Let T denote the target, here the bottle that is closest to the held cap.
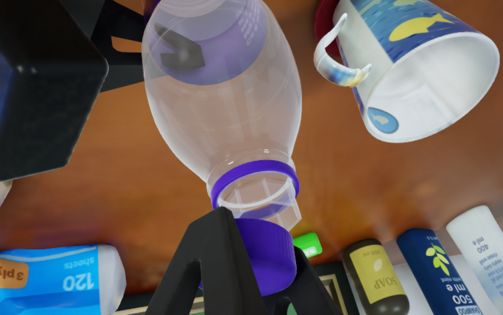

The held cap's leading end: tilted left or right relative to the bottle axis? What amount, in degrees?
Right, 12 deg

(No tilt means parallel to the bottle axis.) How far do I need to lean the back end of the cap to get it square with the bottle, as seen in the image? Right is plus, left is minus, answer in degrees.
12°

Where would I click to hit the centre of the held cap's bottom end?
(243,243)

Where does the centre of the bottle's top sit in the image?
(264,224)

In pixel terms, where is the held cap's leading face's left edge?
(195,247)

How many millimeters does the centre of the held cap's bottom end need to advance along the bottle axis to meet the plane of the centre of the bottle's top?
5 mm

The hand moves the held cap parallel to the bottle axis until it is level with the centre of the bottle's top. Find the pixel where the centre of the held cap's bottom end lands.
(240,229)
